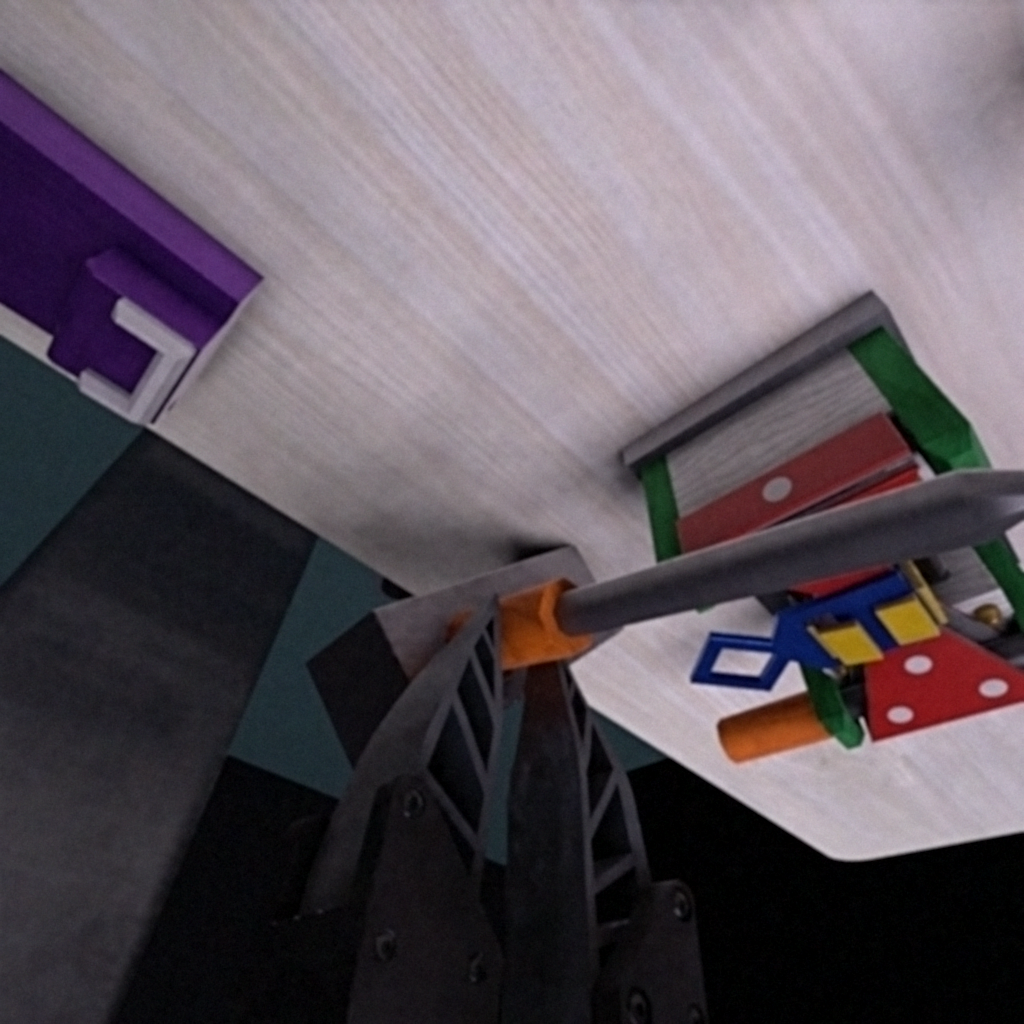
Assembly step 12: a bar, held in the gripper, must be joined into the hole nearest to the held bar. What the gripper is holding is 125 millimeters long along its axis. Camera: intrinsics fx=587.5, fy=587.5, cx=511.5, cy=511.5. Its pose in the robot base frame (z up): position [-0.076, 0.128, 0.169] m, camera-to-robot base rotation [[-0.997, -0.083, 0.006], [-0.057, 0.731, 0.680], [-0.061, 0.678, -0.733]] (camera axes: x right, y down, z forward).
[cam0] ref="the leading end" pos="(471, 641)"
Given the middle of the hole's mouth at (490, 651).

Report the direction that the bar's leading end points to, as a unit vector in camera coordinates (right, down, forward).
[-0.63, 0.31, 0.71]

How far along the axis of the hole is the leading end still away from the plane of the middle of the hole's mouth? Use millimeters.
3.9 mm

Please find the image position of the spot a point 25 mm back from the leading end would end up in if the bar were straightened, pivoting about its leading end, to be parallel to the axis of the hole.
(533, 602)

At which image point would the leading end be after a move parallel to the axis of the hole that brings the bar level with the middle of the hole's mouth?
(462, 647)

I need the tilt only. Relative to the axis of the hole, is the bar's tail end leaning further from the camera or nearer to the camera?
Nearer

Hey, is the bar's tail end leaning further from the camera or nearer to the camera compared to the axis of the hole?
Nearer

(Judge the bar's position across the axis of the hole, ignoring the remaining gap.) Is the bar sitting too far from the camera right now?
No

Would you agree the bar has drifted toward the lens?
Yes

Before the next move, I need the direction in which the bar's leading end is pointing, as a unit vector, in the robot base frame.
[0.61, 0.75, -0.27]

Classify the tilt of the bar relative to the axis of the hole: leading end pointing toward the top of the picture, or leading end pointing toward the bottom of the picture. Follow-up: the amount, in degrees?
10.3 deg up

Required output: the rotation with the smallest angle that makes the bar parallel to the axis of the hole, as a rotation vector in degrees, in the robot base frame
[12, -10, 0]

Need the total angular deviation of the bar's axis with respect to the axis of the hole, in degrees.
15.6
